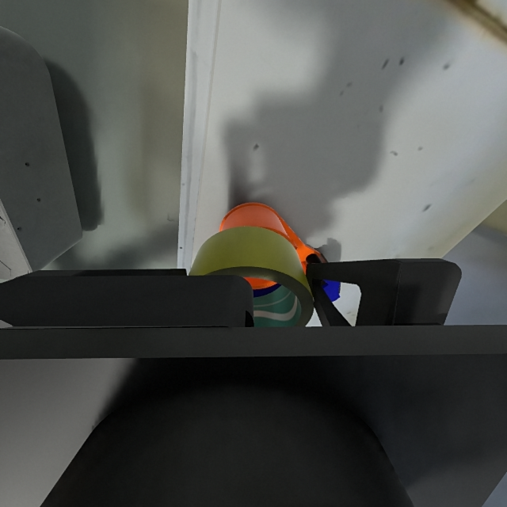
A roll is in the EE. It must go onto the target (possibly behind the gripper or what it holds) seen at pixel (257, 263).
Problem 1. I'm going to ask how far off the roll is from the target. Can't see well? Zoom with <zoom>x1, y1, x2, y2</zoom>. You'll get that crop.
<zoom>120, 140, 320, 340</zoom>
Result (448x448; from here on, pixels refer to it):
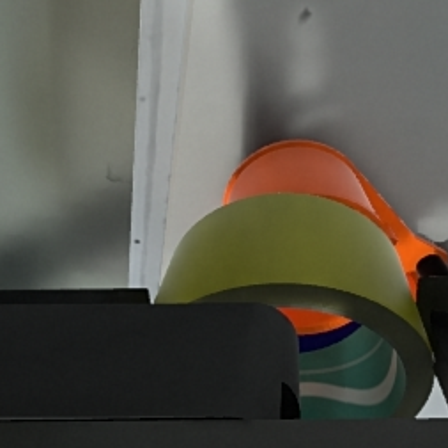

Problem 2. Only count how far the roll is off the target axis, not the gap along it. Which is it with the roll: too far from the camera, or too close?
Too far from the camera, 1.7 mm.

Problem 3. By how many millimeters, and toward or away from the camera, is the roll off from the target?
1.7 mm away from the camera.

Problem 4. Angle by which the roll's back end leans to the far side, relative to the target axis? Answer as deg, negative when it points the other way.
+1

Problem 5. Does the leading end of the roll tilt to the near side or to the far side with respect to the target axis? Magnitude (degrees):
near side, 1 deg

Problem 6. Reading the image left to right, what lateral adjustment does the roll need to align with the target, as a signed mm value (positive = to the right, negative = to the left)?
+10.3 mm

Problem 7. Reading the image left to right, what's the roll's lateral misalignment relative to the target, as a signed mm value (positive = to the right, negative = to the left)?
-10.3 mm

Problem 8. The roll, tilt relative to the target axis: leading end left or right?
right

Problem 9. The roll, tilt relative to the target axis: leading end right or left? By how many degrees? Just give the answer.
right, 5 deg
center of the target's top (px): (308, 275)
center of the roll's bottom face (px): (286, 294)
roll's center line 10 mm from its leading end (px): (286, 312)
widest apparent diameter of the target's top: 175 px
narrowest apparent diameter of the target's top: 136 px
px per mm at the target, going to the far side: 1.8
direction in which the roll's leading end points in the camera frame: [-0.01, -0.61, 0.79]
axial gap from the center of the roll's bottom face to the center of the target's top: 7.4 mm
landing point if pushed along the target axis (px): (285, 282)
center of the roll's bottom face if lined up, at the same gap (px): (310, 287)
